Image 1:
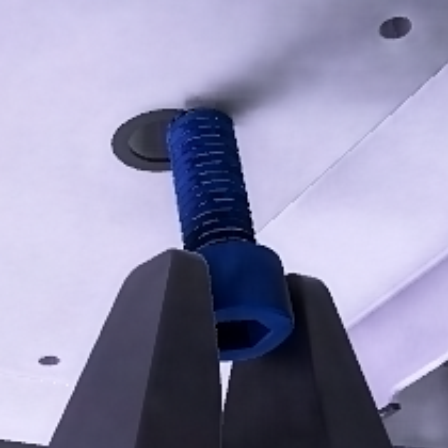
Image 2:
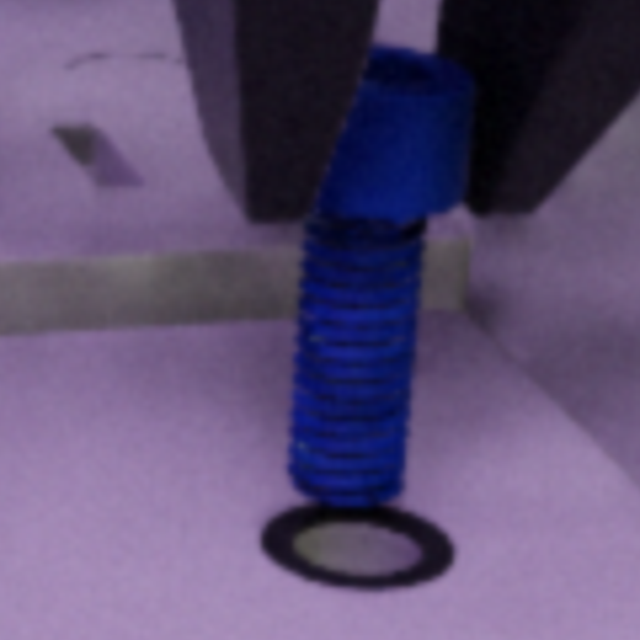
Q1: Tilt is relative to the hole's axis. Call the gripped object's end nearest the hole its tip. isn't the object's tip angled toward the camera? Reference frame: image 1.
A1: no

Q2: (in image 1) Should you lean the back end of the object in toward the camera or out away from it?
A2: away

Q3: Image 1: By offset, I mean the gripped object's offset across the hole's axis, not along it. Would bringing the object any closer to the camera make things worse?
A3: Yes

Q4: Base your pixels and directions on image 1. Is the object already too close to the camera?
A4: Yes

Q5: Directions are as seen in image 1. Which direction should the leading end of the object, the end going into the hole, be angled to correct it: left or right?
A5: right

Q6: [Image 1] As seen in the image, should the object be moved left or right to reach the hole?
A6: Left
